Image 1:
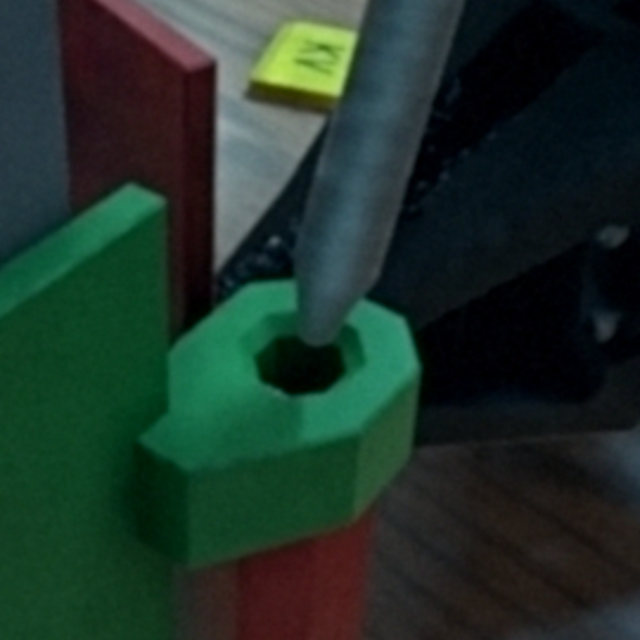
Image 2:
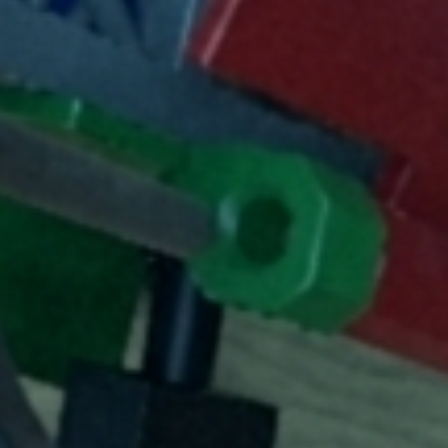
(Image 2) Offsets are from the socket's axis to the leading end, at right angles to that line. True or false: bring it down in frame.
False
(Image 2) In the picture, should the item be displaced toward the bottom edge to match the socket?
No
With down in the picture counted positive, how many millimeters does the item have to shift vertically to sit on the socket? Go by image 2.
-2.5 mm
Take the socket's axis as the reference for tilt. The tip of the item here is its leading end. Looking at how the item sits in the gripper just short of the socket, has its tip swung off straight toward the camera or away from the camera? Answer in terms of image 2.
Its tip has swung 19° away from the camera.
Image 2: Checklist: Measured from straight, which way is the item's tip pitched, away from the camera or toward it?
The tip is pitched 19° away from the camera.
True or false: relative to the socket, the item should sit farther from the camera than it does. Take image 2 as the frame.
False
